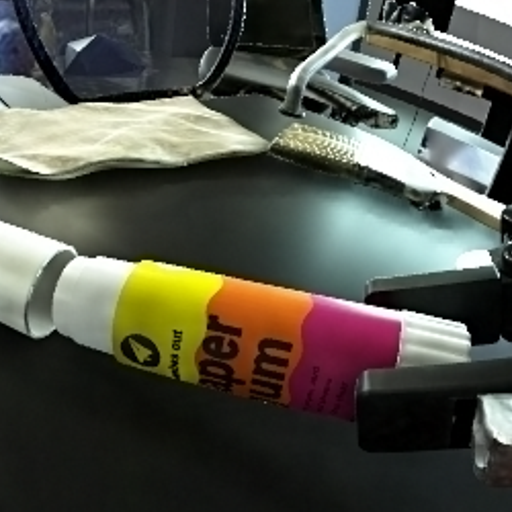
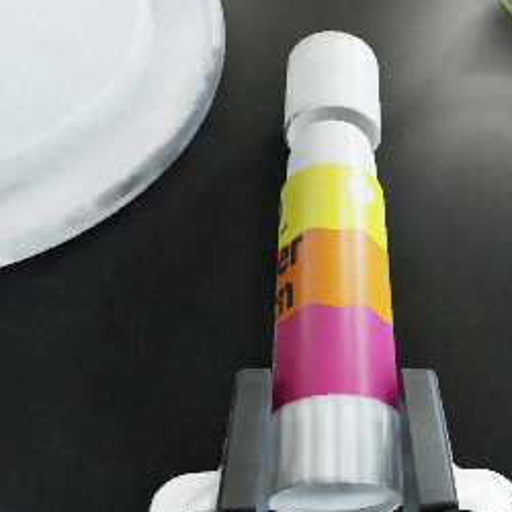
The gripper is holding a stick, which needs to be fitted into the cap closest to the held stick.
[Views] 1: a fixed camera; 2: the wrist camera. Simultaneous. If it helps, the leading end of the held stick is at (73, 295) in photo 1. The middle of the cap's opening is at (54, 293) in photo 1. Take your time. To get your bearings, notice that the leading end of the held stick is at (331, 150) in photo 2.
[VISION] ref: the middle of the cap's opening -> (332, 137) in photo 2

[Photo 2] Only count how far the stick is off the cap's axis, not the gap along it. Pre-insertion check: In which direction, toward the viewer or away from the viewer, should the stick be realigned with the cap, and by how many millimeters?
Away from the viewer, 2.4 mm
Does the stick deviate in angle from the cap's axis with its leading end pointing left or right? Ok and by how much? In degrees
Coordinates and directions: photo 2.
1° left
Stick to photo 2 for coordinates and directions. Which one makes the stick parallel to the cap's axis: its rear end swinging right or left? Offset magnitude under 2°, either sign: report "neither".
neither
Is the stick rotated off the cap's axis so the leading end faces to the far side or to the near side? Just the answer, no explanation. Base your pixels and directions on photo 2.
Far side
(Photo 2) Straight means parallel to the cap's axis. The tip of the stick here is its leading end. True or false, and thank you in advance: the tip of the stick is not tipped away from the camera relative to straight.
False
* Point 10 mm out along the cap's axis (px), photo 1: (82, 304)
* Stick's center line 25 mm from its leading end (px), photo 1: (151, 315)
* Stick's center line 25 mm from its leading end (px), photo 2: (332, 211)
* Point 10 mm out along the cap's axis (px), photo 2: (332, 163)
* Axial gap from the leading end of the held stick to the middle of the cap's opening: 7.1 mm
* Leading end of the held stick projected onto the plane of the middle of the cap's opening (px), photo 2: (331, 132)
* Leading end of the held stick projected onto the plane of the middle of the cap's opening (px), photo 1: (53, 287)
